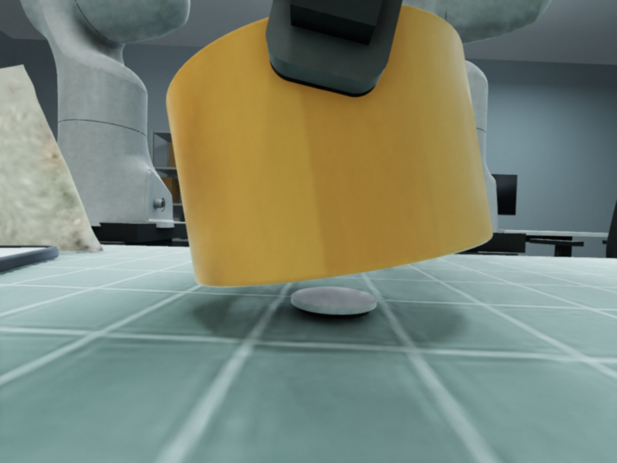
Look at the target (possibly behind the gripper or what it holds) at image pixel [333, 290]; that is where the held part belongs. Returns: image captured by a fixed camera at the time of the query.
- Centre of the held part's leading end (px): (337, 255)
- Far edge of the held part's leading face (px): (337, 246)
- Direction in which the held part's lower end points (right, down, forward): [0.16, 0.99, 0.00]
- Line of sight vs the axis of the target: 78°
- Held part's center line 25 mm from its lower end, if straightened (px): (339, 183)
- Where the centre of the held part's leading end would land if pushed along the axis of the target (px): (336, 288)
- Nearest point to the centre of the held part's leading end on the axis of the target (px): (334, 256)
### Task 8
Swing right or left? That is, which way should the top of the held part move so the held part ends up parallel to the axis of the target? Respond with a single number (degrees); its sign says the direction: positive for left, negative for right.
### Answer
-11
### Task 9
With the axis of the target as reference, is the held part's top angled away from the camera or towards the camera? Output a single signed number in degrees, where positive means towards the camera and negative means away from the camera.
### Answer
0
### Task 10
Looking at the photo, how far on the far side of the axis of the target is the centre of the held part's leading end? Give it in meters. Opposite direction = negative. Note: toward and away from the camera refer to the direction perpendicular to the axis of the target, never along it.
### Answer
0.004
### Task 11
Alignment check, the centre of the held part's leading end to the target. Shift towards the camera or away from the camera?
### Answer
Towards
